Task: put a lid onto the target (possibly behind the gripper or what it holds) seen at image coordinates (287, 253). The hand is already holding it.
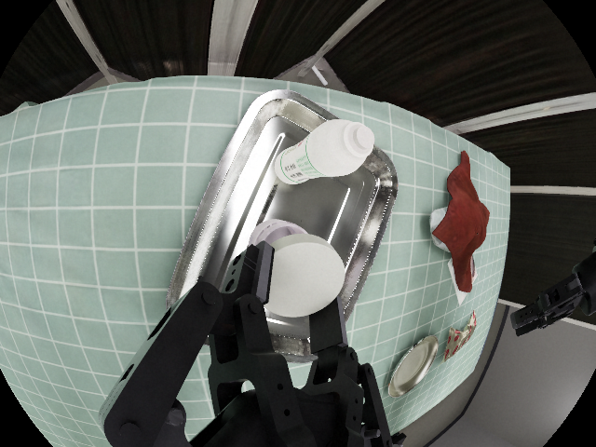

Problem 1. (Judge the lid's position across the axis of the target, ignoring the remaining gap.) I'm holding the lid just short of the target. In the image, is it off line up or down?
down

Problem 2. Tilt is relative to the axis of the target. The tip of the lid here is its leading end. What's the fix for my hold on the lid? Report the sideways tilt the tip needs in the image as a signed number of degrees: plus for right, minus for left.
-8°

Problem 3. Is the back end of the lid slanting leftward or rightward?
It slants leftward.

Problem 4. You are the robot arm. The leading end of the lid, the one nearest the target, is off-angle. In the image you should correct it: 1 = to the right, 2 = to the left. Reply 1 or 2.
2

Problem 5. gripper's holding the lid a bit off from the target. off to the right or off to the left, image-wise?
to the left

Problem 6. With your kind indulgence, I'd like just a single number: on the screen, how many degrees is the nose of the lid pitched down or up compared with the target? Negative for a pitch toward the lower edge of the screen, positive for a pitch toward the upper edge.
+17°

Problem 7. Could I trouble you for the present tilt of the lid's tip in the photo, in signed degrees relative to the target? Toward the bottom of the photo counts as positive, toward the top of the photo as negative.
-17°
